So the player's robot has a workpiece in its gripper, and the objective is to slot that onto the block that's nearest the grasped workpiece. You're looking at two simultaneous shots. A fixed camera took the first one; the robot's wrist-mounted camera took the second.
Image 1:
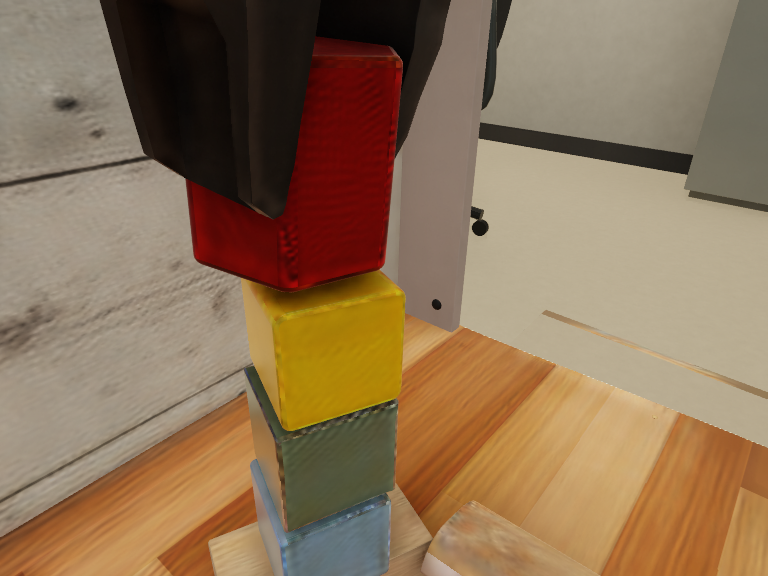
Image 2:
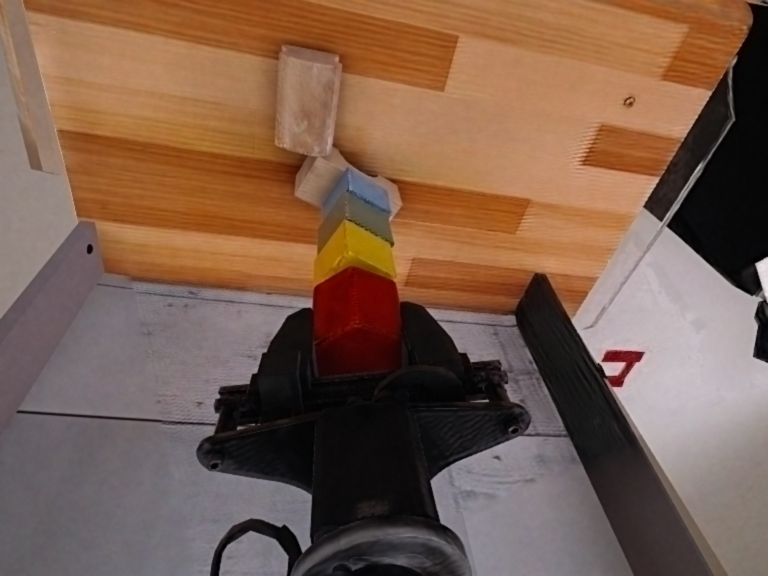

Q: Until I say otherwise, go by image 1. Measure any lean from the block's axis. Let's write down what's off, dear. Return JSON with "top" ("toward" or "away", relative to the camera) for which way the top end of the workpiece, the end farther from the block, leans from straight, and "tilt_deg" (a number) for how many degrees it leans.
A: {"top": "toward", "tilt_deg": 2}
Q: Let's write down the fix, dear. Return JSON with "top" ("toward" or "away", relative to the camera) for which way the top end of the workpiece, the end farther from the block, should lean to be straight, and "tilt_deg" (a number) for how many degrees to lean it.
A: {"top": "away", "tilt_deg": 2}
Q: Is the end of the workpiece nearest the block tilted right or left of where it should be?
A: left
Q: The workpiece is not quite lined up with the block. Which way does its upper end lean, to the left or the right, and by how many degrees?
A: To the right, 3°
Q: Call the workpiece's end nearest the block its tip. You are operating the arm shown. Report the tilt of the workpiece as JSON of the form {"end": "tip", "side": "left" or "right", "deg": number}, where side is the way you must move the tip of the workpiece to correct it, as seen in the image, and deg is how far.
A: {"end": "tip", "side": "right", "deg": 3}
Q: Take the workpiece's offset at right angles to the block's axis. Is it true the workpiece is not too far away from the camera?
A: No
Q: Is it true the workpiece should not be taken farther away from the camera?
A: Yes
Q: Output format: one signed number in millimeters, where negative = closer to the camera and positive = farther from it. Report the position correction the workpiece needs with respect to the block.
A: -3.4
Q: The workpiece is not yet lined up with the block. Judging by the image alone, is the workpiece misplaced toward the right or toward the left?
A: Toward the left
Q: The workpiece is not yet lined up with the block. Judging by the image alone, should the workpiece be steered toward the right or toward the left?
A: Toward the right
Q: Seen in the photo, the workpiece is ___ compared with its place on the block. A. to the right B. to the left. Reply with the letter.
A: B
